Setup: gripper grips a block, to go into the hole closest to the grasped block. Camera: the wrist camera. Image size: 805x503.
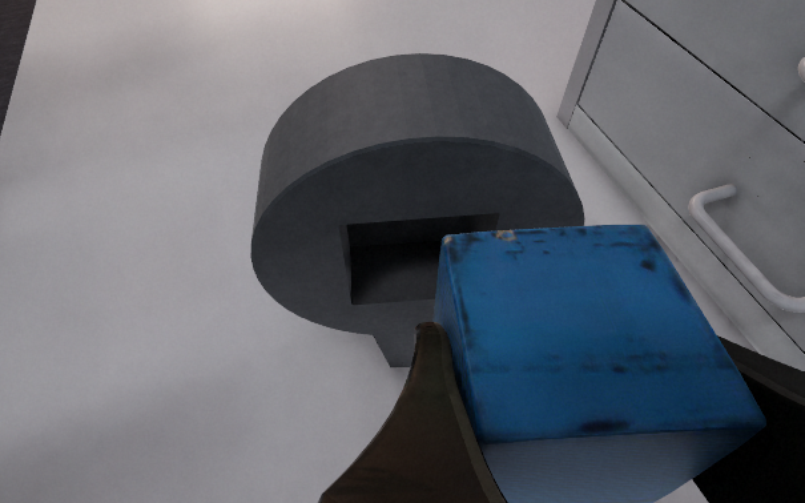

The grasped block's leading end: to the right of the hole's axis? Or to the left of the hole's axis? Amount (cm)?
Right, 3.12 cm
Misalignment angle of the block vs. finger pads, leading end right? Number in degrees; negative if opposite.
-1
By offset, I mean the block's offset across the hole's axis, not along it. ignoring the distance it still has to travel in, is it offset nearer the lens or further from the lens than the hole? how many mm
nearer the lens, 21.2 mm
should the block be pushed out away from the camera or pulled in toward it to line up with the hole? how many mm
pushed out away from the camera, 21.2 mm
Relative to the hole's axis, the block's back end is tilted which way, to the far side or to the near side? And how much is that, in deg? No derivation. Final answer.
Near side, 6 degrees
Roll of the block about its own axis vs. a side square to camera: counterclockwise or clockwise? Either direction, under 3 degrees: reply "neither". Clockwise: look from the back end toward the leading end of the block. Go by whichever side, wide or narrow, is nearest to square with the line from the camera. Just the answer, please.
Clockwise
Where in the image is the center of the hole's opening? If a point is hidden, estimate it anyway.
(417, 264)
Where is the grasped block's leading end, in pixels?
(524, 289)
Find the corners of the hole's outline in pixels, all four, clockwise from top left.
(338, 225), (500, 212), (478, 295), (351, 305)
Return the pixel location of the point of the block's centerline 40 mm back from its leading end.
(570, 432)
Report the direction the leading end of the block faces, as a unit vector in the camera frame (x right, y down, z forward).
[-0.05, -0.73, 0.68]
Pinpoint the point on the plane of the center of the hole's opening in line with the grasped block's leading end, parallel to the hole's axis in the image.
(500, 210)
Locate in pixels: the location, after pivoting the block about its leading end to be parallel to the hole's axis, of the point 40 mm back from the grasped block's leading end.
(568, 438)
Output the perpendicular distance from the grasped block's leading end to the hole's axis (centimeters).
3.77 cm
